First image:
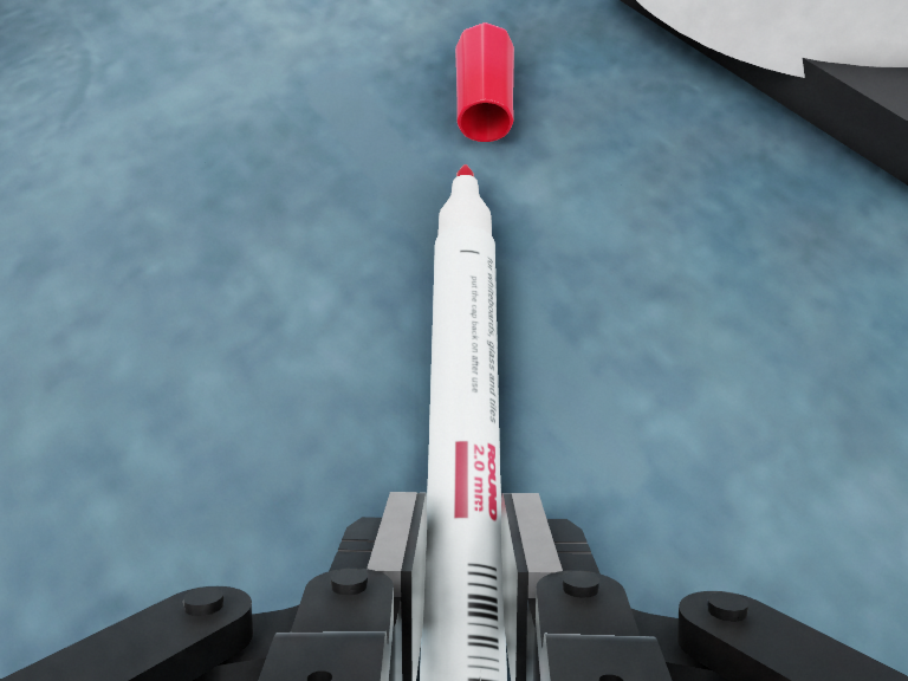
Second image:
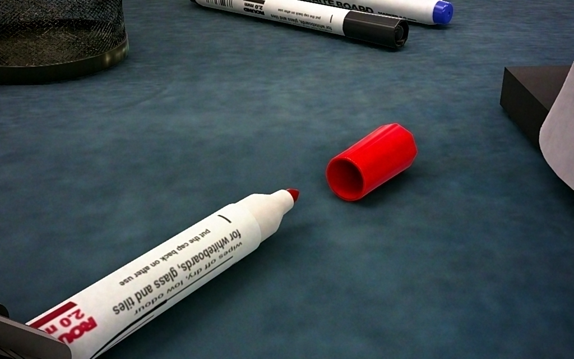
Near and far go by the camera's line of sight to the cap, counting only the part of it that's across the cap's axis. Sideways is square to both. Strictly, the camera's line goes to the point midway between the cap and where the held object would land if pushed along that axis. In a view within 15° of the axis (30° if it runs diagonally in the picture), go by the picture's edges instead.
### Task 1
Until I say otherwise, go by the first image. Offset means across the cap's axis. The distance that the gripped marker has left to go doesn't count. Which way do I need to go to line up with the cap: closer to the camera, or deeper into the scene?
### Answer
Deeper into the scene.

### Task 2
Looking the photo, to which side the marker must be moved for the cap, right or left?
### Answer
Right
